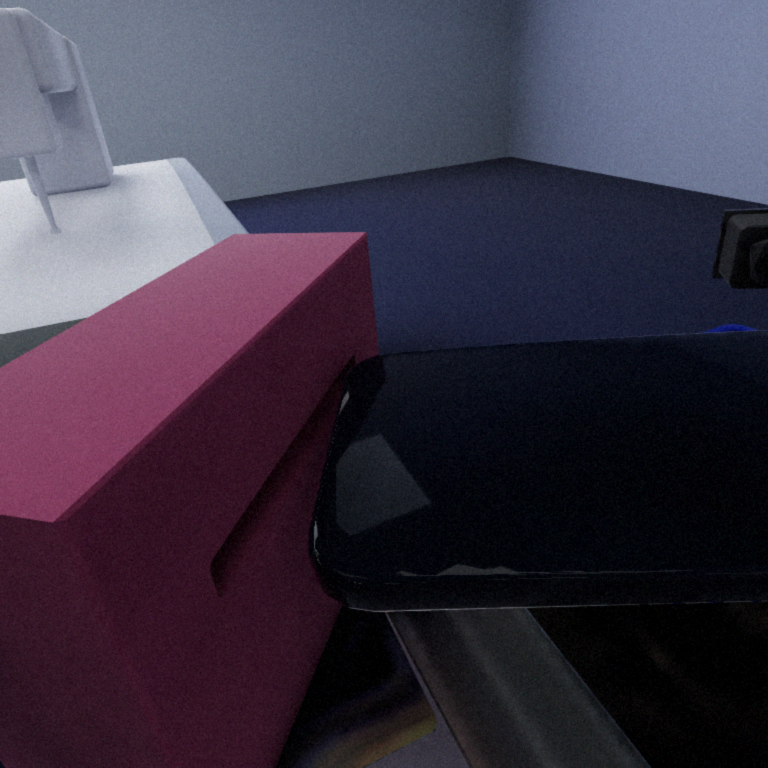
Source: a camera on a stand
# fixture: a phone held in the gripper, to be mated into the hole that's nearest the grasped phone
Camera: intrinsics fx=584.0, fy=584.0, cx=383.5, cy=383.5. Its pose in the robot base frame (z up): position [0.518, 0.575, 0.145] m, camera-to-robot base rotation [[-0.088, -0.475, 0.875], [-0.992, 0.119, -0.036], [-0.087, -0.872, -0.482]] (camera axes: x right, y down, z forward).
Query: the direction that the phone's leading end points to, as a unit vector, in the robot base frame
[0.15, 0.99, -0.01]
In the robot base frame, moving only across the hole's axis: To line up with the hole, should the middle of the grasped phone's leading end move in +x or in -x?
+x
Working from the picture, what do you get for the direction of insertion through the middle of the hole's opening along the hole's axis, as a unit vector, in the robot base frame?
[0.35, 0.93, 0.00]
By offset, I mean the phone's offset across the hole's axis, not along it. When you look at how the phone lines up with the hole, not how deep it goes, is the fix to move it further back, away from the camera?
Yes
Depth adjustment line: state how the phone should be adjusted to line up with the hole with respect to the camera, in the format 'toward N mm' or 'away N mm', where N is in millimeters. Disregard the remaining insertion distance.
away 5.5 mm
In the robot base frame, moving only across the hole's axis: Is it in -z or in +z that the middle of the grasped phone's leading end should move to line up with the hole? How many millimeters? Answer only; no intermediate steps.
3.2 mm -z
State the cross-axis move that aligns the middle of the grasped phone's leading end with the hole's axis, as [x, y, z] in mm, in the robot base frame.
[4.2, -1.6, -3.2]
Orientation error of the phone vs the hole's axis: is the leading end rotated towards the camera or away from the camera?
Towards
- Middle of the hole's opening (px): (302, 448)
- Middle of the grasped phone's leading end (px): (330, 452)
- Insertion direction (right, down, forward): [-0.96, -0.06, 0.28]
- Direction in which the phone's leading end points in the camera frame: [-0.99, 0.06, 0.10]
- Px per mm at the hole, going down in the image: 4.1
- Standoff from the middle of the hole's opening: 9.4 mm
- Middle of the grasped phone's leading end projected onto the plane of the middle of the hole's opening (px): (293, 448)
